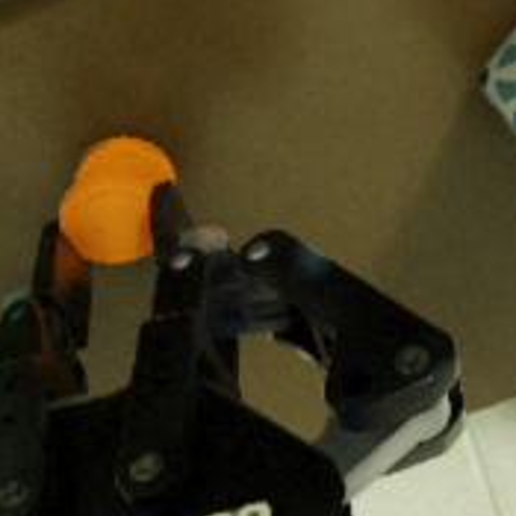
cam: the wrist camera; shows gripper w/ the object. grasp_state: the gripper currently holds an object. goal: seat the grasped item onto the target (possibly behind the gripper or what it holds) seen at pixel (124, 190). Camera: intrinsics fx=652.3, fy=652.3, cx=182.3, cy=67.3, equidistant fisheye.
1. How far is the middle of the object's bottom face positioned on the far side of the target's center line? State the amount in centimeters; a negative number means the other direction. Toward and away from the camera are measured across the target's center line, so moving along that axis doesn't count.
-0.02

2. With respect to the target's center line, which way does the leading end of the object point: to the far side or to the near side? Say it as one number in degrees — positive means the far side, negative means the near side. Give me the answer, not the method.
-3

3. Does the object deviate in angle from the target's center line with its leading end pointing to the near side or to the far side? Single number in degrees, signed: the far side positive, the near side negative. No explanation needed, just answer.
-3

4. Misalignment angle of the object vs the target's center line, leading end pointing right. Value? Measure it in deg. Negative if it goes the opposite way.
-8

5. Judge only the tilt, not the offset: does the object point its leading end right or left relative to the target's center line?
Left
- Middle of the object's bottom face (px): (113, 212)
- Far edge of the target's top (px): (118, 228)
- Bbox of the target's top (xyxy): [74, 147, 175, 228]
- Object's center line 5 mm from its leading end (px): (113, 223)
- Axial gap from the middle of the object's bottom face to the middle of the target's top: 1.23 cm
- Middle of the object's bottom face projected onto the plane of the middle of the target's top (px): (116, 188)
